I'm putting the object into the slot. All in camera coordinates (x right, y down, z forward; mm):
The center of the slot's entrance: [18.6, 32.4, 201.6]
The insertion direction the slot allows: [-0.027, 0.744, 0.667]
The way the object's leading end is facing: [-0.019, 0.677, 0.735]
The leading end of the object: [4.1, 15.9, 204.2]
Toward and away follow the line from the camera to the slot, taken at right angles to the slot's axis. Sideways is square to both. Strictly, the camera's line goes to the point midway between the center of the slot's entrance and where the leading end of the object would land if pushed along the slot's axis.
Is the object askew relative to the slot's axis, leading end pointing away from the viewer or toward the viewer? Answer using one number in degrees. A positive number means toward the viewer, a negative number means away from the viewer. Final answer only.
-5

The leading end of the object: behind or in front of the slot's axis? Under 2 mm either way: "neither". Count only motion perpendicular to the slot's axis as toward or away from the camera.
behind

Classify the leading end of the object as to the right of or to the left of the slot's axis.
left
